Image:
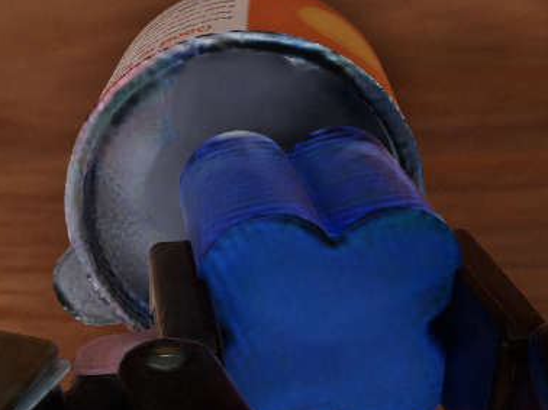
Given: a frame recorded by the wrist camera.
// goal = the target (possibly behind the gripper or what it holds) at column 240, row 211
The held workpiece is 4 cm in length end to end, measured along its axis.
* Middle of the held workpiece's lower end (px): (283, 229)
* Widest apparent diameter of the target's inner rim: 322 px
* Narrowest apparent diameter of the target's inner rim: 297 px
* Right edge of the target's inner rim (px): (405, 209)
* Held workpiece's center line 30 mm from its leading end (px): (315, 301)
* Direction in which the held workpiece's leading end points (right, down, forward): [0.01, -0.44, 0.90]
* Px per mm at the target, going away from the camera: 5.2
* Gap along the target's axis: 5.0 mm
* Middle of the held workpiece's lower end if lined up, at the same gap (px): (239, 220)
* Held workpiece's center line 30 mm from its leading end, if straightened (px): (286, 299)
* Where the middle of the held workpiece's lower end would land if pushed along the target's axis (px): (283, 219)
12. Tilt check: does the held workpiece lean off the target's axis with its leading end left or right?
Left
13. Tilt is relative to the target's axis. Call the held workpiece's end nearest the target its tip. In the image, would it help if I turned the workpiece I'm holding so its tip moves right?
Yes
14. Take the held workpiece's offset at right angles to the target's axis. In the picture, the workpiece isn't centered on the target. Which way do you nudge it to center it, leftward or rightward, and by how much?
Leftward, 7.7 mm
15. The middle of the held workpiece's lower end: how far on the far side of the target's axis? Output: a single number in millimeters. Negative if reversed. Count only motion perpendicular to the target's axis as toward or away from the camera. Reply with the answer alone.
+1.6
